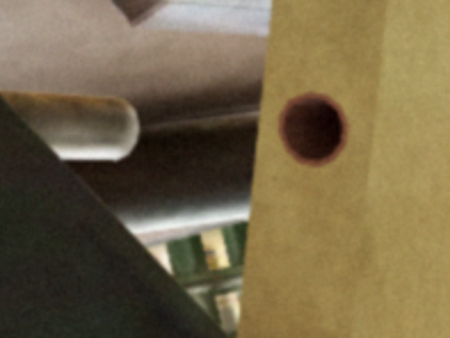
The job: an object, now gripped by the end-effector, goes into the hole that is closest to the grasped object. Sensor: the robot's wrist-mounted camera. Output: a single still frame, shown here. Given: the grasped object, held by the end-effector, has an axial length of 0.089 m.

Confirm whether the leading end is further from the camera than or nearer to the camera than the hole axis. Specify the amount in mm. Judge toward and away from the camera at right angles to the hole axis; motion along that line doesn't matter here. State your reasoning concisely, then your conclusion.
Leading end at (113, 128), hole at (312, 128)
Gap along the axis ≈ 27.3 mm
Pushed straight in, it lands at (296, 129)
Its miss has a component of 15.8 px further from the camera
Scale that way ≈ 8.73 px/mm
Offset = 15.8 / 8.73 = 1.8 mm
Final answer: further, 1.8 mm
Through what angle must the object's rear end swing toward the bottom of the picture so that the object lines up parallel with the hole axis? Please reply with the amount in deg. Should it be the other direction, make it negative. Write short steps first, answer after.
Leading end at (113, 128)
10 mm back along its center line: (30, 124)
If it were straight, that would be at (32, 128)
The difference has a component of 3.4 px toward the top of the picture
At about 12.27 px/mm, that's 3.4 / 12.27 = 0.3 mm
Its rear end leans asin(0.3 / 10) = 2° that way, so its leading end points toward the bottom of the picture
Final answer: 2
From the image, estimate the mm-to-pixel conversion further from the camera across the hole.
8.8
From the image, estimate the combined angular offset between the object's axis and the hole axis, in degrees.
2 degrees
